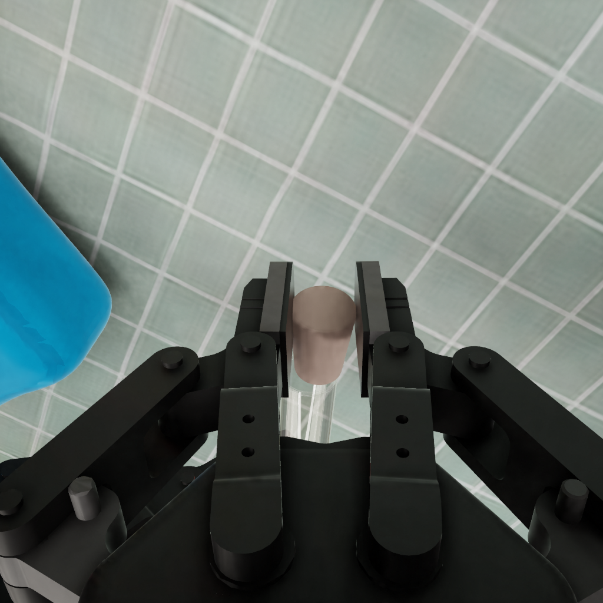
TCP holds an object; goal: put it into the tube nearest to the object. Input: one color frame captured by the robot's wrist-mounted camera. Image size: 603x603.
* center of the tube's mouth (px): [308, 372]
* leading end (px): [318, 367]
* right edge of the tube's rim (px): [334, 374]
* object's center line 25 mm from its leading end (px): [323, 313]
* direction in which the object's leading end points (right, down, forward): [-0.04, 0.70, 0.71]
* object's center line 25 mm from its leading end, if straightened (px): [323, 307]
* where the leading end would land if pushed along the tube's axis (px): [317, 372]
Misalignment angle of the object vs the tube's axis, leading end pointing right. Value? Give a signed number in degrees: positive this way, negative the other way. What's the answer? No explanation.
0
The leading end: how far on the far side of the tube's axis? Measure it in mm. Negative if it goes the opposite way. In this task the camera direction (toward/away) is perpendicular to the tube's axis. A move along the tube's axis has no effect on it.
0
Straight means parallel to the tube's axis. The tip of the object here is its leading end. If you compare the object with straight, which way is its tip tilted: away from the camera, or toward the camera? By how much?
Away from the camera, 7 degrees
